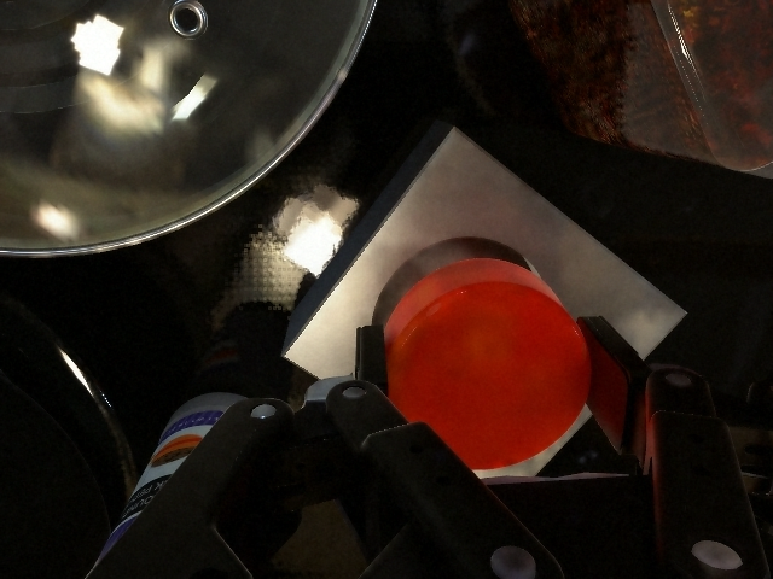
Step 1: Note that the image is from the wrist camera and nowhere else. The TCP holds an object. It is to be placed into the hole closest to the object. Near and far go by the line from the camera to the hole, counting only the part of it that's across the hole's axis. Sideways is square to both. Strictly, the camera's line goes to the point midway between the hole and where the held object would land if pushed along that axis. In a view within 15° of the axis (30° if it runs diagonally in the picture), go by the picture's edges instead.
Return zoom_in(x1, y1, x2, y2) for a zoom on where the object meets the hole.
zoom_in(350, 120, 670, 440)
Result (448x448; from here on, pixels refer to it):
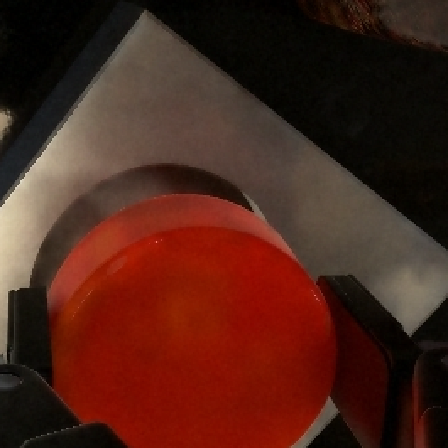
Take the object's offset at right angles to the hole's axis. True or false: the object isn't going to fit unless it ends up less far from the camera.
True
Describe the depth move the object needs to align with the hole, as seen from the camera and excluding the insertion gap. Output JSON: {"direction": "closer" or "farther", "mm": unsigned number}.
{"direction": "closer", "mm": 3}
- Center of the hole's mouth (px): (154, 287)
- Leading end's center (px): (173, 320)
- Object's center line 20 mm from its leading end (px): (190, 364)
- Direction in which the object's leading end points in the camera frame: [-0.03, -0.32, 0.95]
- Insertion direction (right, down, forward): [-0.06, -0.32, 0.95]
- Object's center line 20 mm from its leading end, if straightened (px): (194, 363)
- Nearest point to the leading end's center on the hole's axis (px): (165, 310)
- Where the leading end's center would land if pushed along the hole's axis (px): (162, 296)
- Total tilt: 1.9°
